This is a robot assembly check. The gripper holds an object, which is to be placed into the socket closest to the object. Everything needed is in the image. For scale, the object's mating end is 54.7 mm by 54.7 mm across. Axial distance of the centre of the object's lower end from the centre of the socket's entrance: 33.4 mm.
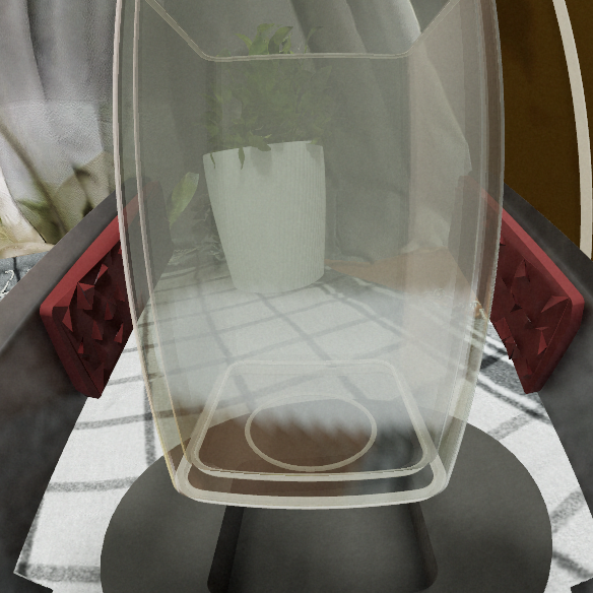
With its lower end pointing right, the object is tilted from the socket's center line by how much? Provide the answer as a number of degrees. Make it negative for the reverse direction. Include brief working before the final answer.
Lower end at (310, 428)
50 mm back along its center line: (309, 221)
If it were straight, that would be at (284, 223)
The difference has a component of 25.4 px right
At about 5.09 px/mm, that's 25.4 / 5.09 = 5.0 mm
Its top leans asin(5.0 / 50) = 6° that way, so its lower end points left
Answer: -6

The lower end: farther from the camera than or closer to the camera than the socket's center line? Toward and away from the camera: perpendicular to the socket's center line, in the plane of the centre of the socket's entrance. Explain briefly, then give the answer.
Lower end at (310, 428), socket at (320, 520)
Gap along the axis ≈ 33.4 mm
Pushed straight in, it lands at (322, 509)
Its miss has a component of 10.3 px farther from the camera
Scale that way ≈ 2.56 px/mm
Offset = 10.3 / 2.56 = 4.0 mm
Answer: Farther

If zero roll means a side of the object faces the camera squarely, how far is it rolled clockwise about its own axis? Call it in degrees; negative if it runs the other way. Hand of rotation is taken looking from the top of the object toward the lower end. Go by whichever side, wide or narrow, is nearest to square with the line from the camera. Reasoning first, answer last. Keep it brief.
Across its lower end, its midline runs from (200, 423) to (421, 421)
Square to the camera, that would run from (200, 423) to (421, 421)
So it's rolled about 0°
Answer: 0

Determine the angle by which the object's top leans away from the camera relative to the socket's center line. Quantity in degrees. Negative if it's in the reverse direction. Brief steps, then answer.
Lower end at (310, 428)
50 mm back along its center line: (309, 221)
If it were straight, that would be at (284, 223)
The difference has a component of 0.6 px farther from the camera
At about 0.8 px/mm, that's 0.6 / 0.8 = 0.7 mm
Its top leans asin(0.7 / 50) = 1° that way, so its lower end points closer to the camera
Answer: 1

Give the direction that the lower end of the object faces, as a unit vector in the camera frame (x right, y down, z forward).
[0.02, 1.00, 0.08]

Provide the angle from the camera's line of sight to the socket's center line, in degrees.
36

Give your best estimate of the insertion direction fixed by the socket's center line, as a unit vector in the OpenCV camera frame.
[0.12, 0.99, 0.10]
